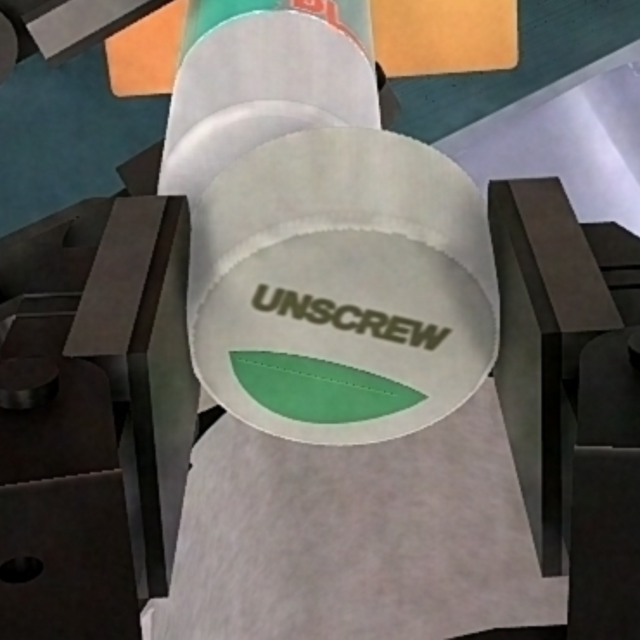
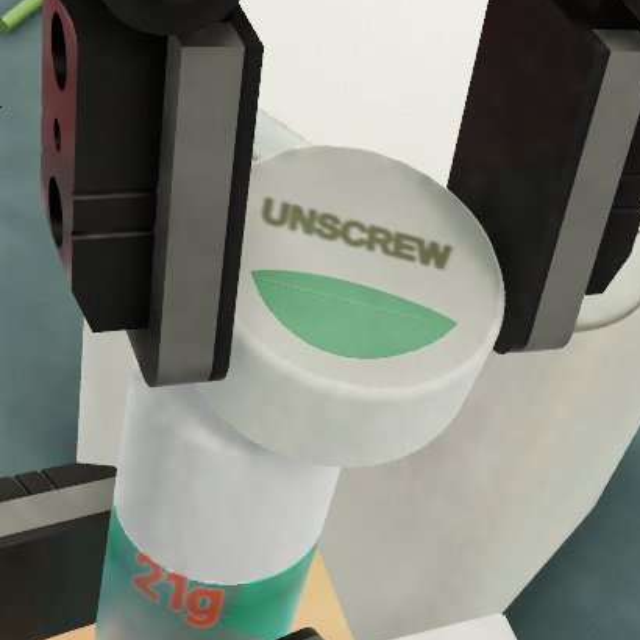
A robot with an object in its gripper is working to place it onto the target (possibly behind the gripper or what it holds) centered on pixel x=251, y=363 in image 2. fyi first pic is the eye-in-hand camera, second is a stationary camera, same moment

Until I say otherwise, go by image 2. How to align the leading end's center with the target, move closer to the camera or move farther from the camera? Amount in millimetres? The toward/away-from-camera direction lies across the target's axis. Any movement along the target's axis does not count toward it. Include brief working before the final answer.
Image 2: leading end at x=328, y=338, target at x=251, y=363
Image 1: leading end at x=340, y=245, target at x=272, y=208
Let g be the gap along the axis, d the offset away from image 2's camera, and s the offset to the right in image 2
s ≈ 7.2 mm
In image 2 it looks 4.3 mm out along the axis: 0.68 g + 0.73 d - 0.02 s = 4.3
In image 1 it looks 3.6 mm out along the axis: 0.51 g - 0.81 d + 0.29 s = 3.6
Solving: g = 5.1 mm, d = 1.3 mm
So: Closer, 1.3 mm
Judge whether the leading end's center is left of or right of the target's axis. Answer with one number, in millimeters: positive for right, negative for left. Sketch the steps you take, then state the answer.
Leading end at x=328, y=338, target at x=251, y=363
Gap along the axis ≈ 5.0 mm
Pushed straight on, it lands at x=320, y=369
Its miss has a component of 67.8 px right
Scale that way ≈ 9.44 px/mm
Offset = 67.8 / 9.44 = 7.2 mm
So: 7.2
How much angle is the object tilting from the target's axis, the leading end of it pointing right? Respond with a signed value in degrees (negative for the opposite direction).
-5
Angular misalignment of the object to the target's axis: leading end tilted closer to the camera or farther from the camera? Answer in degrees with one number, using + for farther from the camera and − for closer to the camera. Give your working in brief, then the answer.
Leading end at x=328, y=338
10 mm back along its center line: x=350, y=284
If it were straight, that would be at x=345, y=271
The difference has a component of 10.4 px closer to the camera
At about 6.73 px/mm, that's 10.4 / 6.73 = 1.5 mm
Its back end leans asin(1.5 / 10) = 9° that way, so its leading end points farther from the camera
So: 9
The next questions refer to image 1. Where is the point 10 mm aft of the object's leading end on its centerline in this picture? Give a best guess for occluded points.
x=343, y=314
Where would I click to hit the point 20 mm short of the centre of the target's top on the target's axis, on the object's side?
x=268, y=316
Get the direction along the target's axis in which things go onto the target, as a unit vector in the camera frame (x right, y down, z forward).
[-0.03, -0.45, 0.89]
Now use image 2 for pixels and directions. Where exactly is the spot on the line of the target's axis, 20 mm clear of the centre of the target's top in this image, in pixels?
x=280, y=227
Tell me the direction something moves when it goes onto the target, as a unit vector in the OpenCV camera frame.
[-0.30, 0.64, 0.70]
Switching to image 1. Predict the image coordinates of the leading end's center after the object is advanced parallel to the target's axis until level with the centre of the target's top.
x=339, y=220
